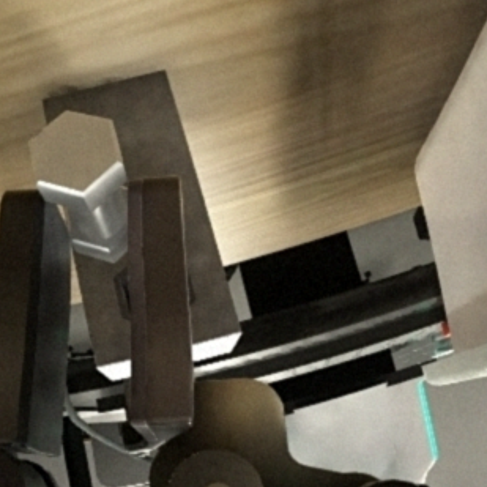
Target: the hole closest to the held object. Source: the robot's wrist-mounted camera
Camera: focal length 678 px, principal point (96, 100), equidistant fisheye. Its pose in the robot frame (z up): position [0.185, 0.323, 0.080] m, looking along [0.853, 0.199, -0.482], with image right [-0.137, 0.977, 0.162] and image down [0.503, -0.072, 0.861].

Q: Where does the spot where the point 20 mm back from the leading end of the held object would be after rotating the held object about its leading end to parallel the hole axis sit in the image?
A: (92, 187)
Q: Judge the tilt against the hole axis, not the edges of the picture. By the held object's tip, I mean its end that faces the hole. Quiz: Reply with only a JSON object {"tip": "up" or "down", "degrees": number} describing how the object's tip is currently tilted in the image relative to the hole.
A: {"tip": "down", "degrees": 2}
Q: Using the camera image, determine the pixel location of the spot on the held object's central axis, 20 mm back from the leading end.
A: (87, 183)
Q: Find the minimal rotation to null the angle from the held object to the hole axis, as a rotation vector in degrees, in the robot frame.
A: [-1, 2, -2]
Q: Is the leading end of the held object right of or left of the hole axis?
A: left
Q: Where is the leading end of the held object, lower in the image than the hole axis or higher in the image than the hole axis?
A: higher
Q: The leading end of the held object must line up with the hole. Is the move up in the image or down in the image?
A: down
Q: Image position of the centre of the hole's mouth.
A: (154, 289)
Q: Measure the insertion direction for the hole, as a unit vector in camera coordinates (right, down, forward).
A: [0.12, 0.47, 0.88]
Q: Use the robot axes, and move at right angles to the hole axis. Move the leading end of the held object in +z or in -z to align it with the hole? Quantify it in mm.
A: 4.3 mm +z
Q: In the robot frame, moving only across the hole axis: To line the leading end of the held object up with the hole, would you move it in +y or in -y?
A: +y
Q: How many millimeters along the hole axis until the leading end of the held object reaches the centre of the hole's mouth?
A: Can't tell exactly from nearly end-on: about 32 to 48 mm. A side view would settle it.
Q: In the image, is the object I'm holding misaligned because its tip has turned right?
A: Yes
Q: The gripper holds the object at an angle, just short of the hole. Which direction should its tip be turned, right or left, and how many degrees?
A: Left, 2 degrees
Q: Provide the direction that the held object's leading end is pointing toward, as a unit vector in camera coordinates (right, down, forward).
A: [0.15, 0.49, 0.86]
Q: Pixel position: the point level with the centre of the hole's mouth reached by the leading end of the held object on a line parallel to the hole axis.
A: (124, 276)
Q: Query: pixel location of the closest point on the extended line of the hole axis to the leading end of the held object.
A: (145, 244)
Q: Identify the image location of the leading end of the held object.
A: (106, 227)
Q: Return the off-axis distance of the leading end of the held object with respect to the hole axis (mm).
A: 7.4
